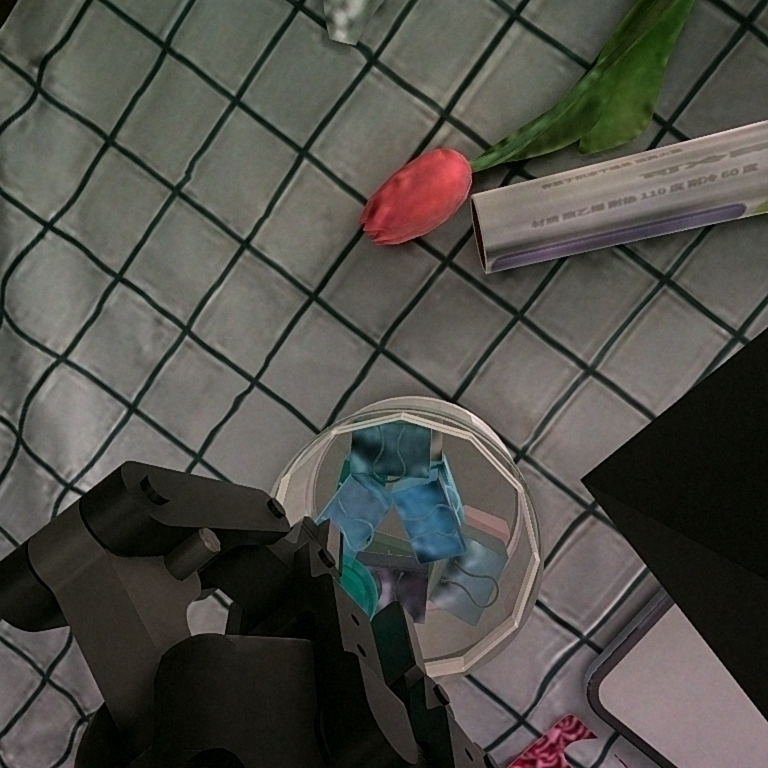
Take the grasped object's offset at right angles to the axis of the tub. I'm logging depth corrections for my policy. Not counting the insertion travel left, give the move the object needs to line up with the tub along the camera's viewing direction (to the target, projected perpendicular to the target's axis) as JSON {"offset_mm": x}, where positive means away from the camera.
{"offset_mm": -13.9}
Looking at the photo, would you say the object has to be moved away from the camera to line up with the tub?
No
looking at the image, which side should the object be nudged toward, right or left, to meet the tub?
right
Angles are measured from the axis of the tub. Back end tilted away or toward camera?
away
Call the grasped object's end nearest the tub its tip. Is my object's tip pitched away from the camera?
No.
